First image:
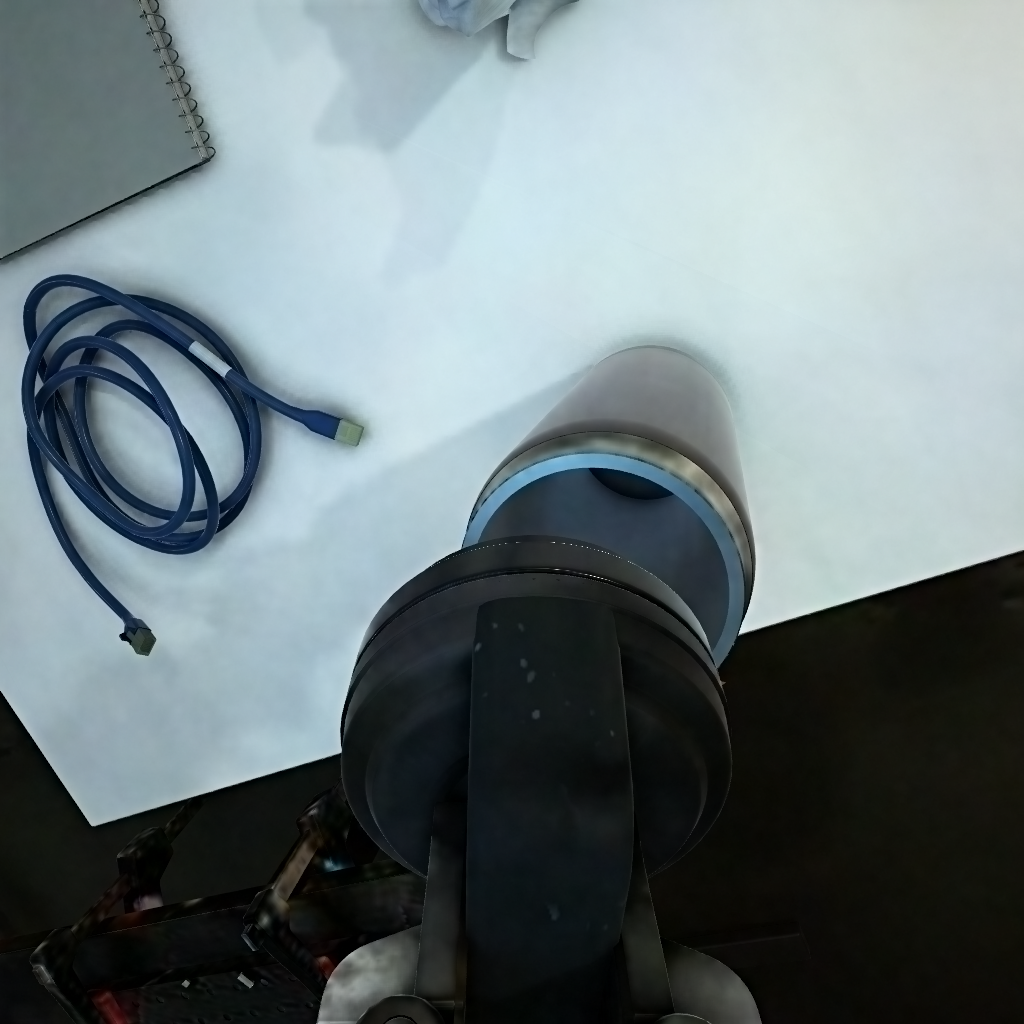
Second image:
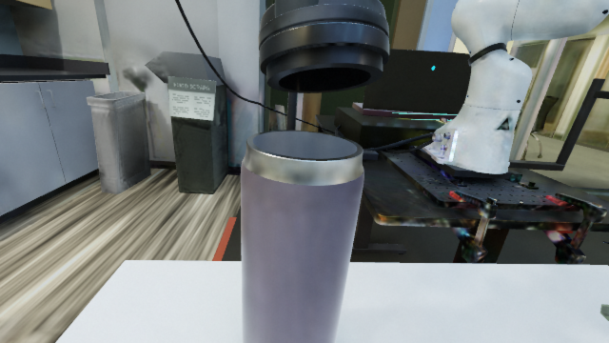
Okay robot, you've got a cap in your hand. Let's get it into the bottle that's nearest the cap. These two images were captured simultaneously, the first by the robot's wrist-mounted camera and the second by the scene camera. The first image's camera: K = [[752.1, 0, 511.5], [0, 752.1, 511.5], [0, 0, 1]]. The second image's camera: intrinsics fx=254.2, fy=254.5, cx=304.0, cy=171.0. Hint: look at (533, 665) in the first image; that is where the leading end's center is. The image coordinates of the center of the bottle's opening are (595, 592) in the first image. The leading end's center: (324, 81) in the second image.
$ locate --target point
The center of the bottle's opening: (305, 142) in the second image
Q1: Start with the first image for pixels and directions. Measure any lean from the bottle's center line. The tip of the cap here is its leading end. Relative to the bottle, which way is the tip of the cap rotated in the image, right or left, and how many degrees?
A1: Left, 15 degrees
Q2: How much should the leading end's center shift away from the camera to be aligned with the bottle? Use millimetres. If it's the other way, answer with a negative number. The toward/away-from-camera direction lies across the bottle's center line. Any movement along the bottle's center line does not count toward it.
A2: -3
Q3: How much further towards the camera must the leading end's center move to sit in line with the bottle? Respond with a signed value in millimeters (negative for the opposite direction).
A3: 3
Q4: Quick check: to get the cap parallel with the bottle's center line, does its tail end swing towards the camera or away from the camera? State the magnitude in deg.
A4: towards, 7 degrees
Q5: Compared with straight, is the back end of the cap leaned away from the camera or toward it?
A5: Away from the camera
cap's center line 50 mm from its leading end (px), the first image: (536, 867)
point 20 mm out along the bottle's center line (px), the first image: (584, 625)
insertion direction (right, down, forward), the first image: [0.23, -0.32, 0.92]
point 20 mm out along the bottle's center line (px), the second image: (307, 112)
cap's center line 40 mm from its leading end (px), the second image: (320, 12)
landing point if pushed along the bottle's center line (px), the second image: (317, 144)
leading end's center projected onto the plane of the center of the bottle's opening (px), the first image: (563, 591)
